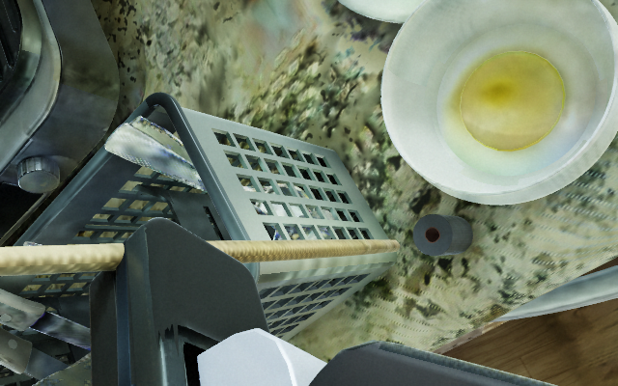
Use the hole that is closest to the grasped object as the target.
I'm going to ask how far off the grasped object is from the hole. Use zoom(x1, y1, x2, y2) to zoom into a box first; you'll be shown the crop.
zoom(360, 180, 480, 300)
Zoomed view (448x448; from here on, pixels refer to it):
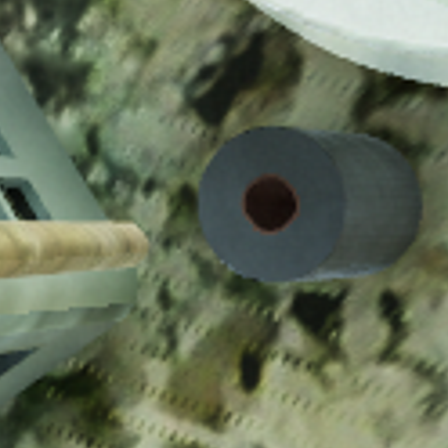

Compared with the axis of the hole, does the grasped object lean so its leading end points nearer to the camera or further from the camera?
Further

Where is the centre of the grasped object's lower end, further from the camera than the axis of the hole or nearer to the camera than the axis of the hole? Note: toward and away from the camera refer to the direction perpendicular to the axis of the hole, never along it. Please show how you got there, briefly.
Leading end at (128, 245), hole at (270, 204)
Gap along the axis ≈ 30.2 mm
Pushed straight in, it lands at (219, 242)
Its miss has a component of 51.5 px further from the camera
Scale that way ≈ 7.09 px/mm
Offset = 51.5 / 7.09 = 7.3 mm
So: Further
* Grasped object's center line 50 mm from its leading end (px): (29, 249)
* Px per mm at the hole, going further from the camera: 7.2
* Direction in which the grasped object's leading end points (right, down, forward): [0.34, 0.08, 0.94]
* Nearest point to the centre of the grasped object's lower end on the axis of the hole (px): (182, 203)
